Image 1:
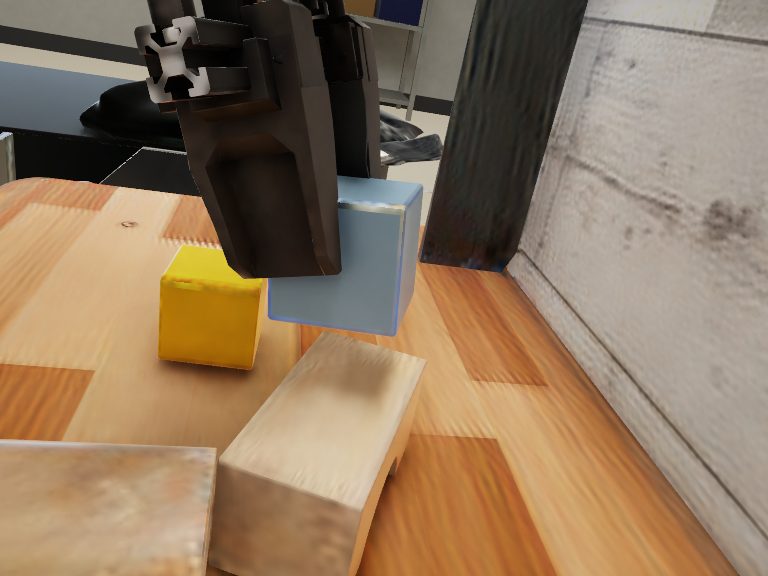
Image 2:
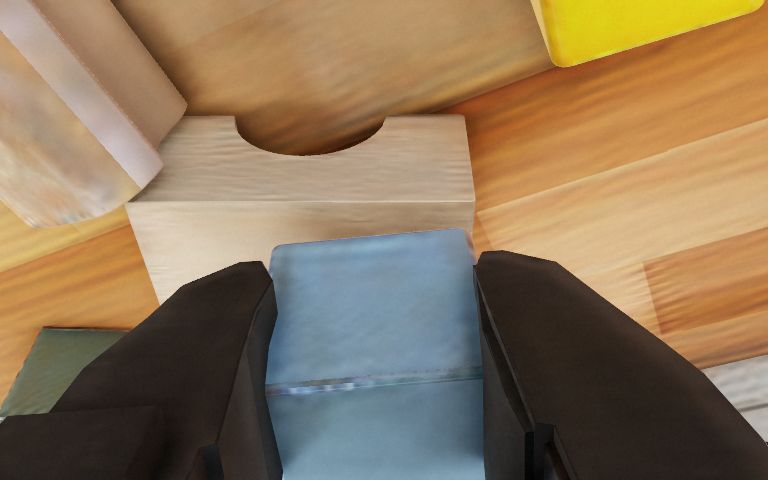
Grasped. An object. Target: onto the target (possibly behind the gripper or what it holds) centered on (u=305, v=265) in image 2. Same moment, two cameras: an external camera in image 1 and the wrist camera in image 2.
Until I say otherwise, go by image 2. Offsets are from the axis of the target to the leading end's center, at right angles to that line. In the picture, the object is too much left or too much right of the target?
Too much right
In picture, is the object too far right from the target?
Yes
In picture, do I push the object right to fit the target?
No
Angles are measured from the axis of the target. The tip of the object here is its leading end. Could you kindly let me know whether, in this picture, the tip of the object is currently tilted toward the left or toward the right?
The tip is tilted toward the left.
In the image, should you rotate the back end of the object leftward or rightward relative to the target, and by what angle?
Leftward, 2°
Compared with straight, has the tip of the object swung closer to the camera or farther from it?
farther
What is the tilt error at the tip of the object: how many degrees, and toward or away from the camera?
7° away from the camera
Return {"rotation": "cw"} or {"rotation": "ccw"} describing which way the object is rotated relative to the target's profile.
{"rotation": "ccw"}
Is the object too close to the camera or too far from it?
Too close
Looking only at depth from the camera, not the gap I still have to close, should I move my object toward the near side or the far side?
Toward the far side.
